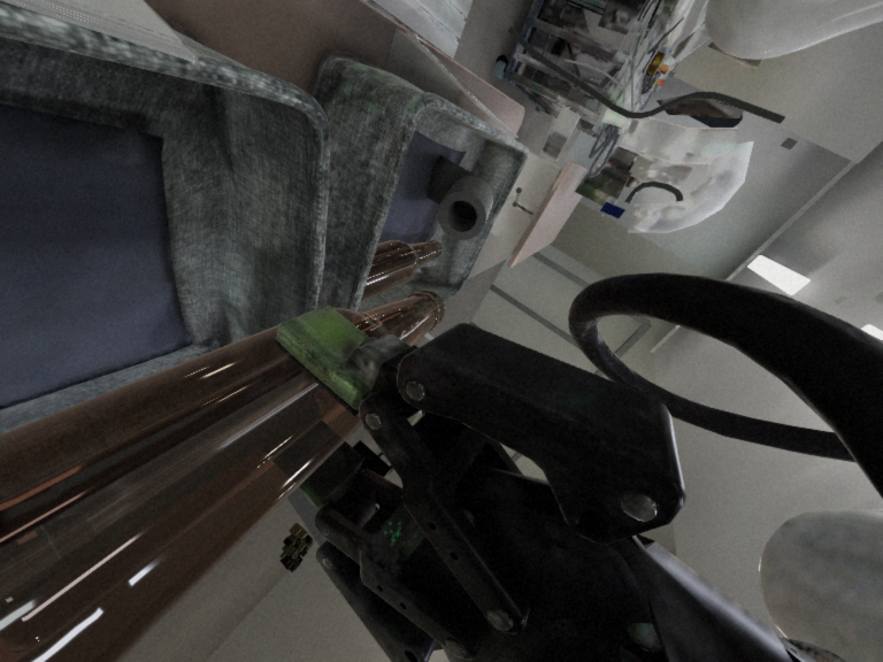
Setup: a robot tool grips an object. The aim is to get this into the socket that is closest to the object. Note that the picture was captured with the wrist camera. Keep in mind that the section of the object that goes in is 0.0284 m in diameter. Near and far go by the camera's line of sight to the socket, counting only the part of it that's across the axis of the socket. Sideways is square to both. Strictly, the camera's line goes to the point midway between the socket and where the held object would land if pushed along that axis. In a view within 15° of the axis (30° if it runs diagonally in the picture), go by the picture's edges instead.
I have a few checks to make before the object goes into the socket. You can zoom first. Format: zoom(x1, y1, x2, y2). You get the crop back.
zoom(280, 190, 530, 440)
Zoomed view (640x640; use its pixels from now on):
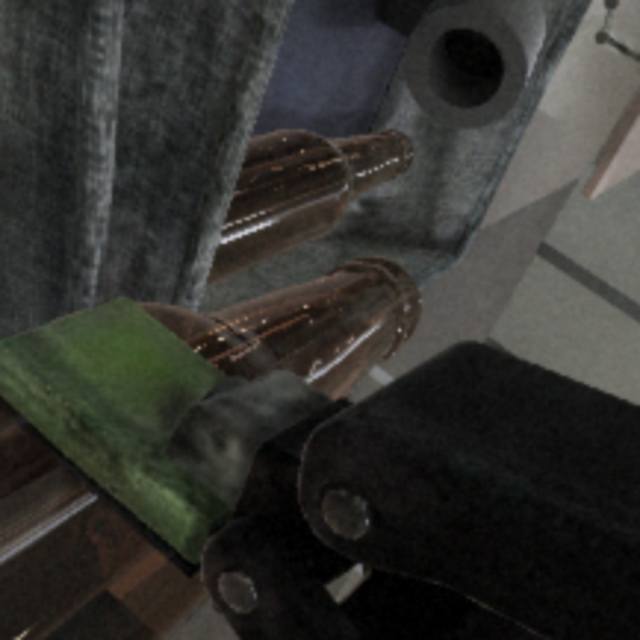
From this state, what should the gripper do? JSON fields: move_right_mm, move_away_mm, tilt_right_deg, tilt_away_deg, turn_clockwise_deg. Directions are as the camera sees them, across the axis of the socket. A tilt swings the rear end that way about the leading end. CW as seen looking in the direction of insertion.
{"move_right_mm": -10.7, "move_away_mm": -0.6, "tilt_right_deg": 16, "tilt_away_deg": 11, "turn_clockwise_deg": 0}
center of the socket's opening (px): (464, 69)
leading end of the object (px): (380, 300)
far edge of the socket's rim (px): (446, 102)
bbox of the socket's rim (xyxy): [425, 28, 503, 107]
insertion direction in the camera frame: [0.25, -0.62, 0.74]
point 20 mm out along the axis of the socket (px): (453, 87)
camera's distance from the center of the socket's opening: 35.5 cm
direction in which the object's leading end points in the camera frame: [0.40, -0.35, 0.85]
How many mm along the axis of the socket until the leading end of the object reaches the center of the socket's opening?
Hard to tell at this size: probably 132 to 168 mm. A closer look would settle it.
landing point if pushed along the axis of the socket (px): (486, 83)
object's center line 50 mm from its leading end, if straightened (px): (318, 427)
